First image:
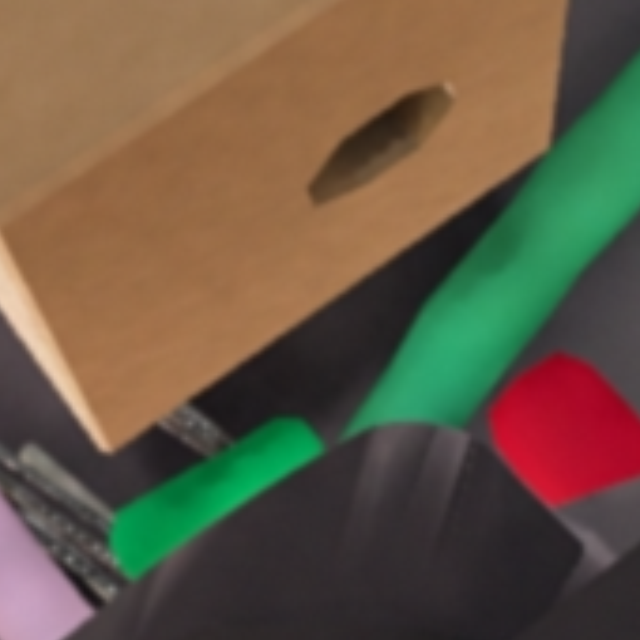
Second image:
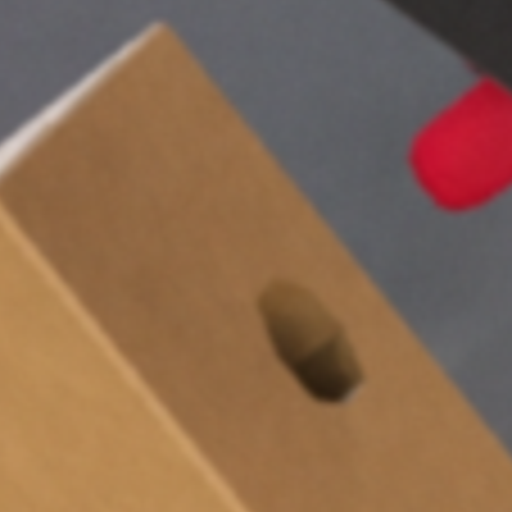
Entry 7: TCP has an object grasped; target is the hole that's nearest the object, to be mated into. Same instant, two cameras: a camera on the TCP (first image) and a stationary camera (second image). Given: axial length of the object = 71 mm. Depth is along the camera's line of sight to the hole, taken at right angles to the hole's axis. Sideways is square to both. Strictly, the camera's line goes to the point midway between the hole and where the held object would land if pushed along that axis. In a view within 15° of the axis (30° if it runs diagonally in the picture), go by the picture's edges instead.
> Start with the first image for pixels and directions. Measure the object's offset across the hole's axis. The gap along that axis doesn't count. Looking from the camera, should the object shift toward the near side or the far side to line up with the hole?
Far side
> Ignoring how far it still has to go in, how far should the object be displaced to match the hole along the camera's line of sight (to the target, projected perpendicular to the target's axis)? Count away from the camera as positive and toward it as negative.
+4 mm
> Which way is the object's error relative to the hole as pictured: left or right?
Left
